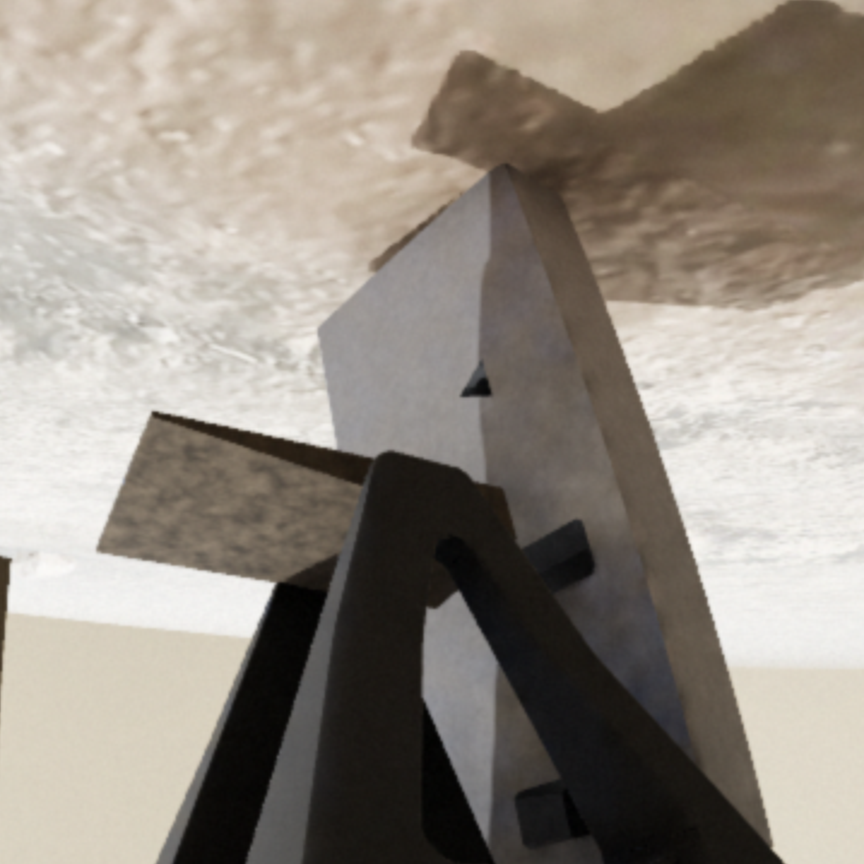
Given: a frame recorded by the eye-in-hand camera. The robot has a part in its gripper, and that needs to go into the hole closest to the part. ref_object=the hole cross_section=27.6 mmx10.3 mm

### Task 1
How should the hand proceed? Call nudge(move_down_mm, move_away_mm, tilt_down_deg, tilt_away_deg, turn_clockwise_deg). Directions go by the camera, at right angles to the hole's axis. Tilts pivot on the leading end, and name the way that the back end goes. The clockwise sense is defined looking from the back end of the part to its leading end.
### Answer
nudge(2.3, -0.5, 0, -13, 4)
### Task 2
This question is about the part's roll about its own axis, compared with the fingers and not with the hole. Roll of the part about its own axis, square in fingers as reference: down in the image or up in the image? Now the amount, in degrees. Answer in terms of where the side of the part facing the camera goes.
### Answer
Down, 0.2°
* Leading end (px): (470, 551)
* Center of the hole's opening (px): (527, 576)
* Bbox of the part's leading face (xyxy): [429, 488, 518, 609]
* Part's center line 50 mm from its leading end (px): (166, 496)
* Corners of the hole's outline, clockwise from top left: (466, 579), (581, 515), (597, 572), (478, 631)
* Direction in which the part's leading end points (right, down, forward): [0.88, 0.15, 0.46]
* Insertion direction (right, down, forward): [0.75, 0.13, 0.64]
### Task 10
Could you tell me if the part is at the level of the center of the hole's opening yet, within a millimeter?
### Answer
No
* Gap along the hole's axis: 14 mm
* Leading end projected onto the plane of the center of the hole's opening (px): (527, 562)
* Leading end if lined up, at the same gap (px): (470, 566)
